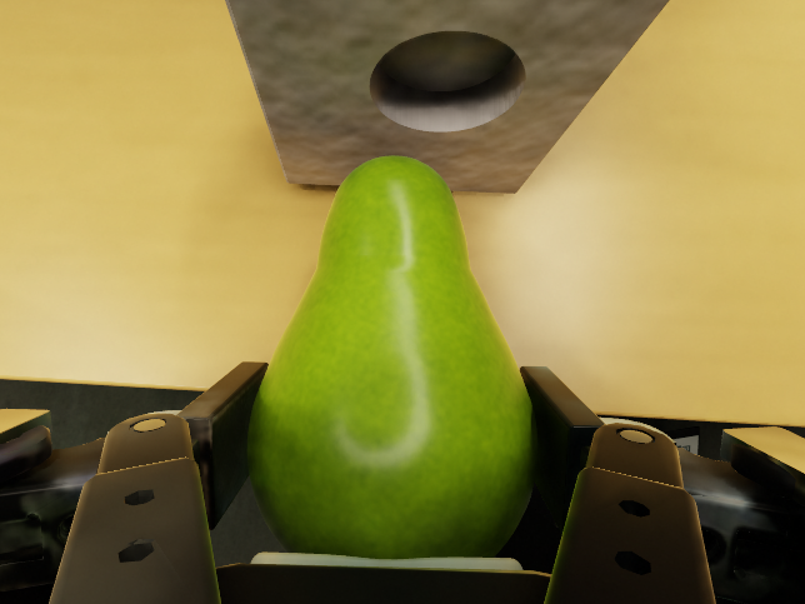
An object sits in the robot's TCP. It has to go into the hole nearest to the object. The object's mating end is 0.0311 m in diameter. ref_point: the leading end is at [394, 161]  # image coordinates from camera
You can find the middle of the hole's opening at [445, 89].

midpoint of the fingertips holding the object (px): [392, 395]
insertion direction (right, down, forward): [0.01, -0.98, 0.21]
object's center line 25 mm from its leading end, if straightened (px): [392, 258]
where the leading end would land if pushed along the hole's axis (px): [395, 114]
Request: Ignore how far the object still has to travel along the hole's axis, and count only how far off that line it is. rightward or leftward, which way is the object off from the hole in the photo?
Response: leftward
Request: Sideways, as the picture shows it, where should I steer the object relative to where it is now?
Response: Further right
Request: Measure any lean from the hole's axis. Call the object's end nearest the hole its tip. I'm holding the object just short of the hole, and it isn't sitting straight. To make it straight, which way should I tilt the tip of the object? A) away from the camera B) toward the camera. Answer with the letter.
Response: A
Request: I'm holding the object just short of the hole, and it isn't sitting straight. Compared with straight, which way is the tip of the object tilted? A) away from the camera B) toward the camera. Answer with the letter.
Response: B
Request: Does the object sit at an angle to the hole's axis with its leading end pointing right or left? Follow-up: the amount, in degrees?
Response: 0°
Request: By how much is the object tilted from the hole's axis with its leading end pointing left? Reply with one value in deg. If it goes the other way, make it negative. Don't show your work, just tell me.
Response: 0
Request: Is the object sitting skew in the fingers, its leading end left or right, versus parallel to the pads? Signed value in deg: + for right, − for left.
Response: -1
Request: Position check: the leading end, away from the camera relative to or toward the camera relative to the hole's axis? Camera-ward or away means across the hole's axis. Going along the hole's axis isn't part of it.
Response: away
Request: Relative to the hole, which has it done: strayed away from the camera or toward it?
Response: away
